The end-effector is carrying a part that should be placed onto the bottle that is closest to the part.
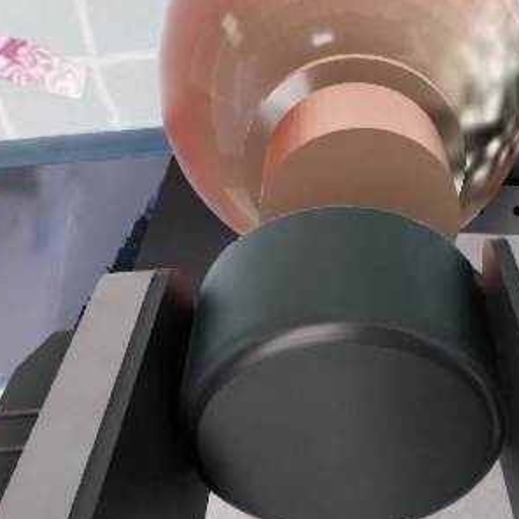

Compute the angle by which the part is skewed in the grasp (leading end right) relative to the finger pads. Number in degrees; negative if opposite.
1
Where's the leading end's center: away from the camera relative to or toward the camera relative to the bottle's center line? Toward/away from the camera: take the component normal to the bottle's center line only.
away
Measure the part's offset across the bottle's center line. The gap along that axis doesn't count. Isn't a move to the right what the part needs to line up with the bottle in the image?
Yes
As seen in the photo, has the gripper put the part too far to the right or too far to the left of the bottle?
It has put it too far to the left.
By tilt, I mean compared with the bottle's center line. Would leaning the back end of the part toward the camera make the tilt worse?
No
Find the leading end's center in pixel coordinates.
x=343, y=326
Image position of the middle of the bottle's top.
x=360, y=223
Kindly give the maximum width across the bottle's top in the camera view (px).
202
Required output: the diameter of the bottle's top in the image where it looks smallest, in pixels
177
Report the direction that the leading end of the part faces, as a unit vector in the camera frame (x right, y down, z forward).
[-0.04, -0.67, 0.74]
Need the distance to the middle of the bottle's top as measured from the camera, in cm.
9.2 cm
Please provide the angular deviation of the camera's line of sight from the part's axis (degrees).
42
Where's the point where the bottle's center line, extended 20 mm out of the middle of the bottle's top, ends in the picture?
x=370, y=323
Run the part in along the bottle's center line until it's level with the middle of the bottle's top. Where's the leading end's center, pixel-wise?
x=338, y=237
